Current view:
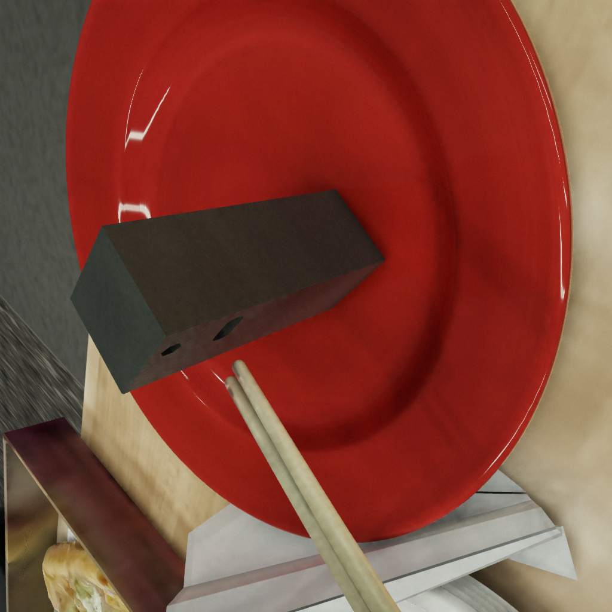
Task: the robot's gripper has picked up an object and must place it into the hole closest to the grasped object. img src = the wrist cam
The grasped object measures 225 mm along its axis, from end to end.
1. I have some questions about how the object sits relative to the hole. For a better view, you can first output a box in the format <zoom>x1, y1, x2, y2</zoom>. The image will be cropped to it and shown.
<zoom>100, 260, 320, 480</zoom>
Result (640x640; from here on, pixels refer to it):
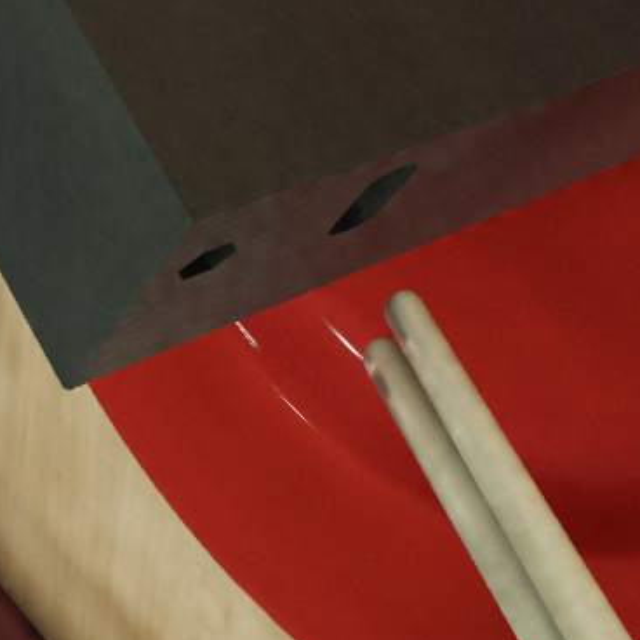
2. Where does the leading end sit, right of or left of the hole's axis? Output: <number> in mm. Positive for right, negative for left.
-5.0
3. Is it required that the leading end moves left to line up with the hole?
no
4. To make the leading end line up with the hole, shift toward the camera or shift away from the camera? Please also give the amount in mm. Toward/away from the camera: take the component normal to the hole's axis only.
away, 0.5 mm
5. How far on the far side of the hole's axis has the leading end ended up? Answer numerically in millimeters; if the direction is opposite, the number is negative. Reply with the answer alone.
-0.5
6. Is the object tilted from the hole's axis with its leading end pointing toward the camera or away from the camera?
away
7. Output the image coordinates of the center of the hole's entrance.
(372, 199)
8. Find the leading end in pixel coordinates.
(386, 322)
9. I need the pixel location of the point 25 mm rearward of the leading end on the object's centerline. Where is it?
(513, 536)
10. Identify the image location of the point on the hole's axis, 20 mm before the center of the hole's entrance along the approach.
(478, 373)
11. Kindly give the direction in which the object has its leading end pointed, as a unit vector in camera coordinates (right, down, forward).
[-0.52, -0.68, 0.51]
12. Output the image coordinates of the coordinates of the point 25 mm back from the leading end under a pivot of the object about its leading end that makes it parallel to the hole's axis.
(523, 551)
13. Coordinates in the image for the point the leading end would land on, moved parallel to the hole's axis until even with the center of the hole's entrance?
(327, 225)
